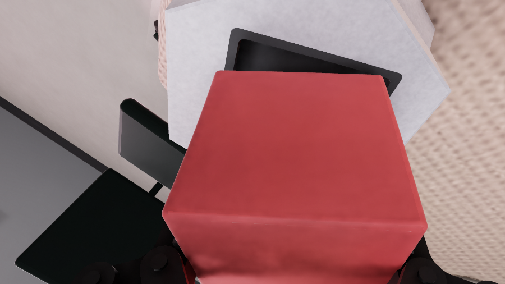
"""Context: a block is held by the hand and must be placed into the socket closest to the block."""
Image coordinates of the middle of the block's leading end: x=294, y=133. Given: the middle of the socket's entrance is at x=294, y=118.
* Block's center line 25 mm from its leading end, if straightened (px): x=293, y=171
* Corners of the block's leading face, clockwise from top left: x=213, y=67, x=383, y=73, x=352, y=179, x=233, y=174

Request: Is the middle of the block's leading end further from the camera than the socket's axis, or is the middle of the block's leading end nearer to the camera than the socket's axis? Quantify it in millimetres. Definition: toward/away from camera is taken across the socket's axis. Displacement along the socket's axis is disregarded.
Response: Nearer, 6 mm

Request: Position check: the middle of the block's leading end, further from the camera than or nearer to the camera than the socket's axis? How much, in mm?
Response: Nearer, 6 mm
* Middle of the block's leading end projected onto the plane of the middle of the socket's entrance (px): x=295, y=109
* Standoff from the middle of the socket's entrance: 18 mm
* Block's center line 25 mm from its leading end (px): x=293, y=170

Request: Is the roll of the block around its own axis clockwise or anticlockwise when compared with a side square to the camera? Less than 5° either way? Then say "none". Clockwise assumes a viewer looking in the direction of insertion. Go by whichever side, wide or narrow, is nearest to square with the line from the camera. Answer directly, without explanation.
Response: none

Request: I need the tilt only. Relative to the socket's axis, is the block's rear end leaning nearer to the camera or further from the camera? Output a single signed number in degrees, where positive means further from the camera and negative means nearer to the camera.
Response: -1
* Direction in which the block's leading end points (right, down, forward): [0.05, -0.75, 0.66]

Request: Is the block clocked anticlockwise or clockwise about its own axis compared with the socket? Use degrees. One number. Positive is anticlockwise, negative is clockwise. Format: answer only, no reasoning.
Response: +15
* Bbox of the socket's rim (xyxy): [219, 36, 392, 172]
